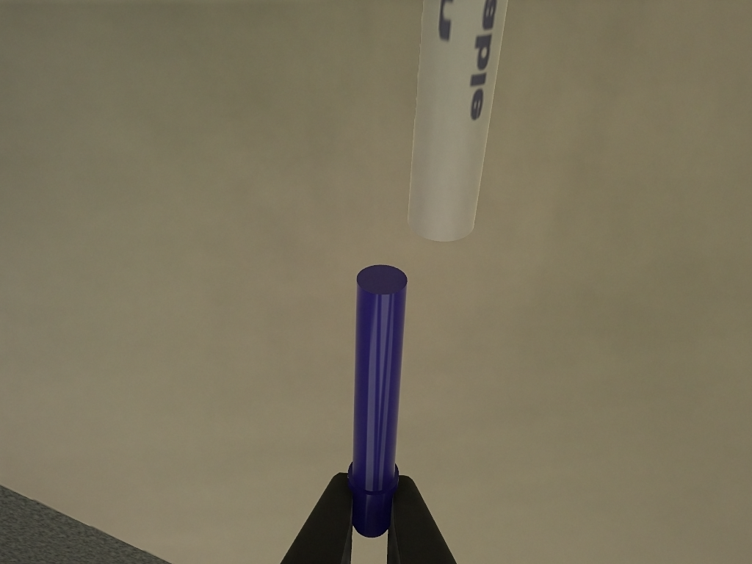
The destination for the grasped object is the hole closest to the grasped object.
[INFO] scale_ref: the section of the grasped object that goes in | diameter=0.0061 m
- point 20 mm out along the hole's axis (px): (428, 336)
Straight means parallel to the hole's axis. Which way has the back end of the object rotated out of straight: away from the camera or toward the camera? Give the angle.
Toward the camera, 3.7°
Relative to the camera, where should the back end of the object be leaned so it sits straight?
Away from the camera
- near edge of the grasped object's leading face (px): (379, 294)
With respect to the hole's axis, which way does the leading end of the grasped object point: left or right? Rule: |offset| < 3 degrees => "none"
none
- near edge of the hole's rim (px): (440, 237)
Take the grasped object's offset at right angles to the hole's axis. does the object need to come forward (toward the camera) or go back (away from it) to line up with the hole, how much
back, 8.0 mm
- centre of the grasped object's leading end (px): (381, 279)
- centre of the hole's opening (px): (440, 221)
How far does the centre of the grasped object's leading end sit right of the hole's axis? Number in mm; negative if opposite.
-6.5
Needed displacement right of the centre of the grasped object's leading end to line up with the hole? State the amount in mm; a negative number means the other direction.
6.5
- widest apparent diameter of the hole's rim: 55 px
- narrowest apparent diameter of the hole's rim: 31 px
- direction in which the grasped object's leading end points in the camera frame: [0.03, -0.80, -0.59]
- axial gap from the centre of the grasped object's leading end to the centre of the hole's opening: 3.2 mm
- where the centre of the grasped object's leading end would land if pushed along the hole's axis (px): (382, 257)
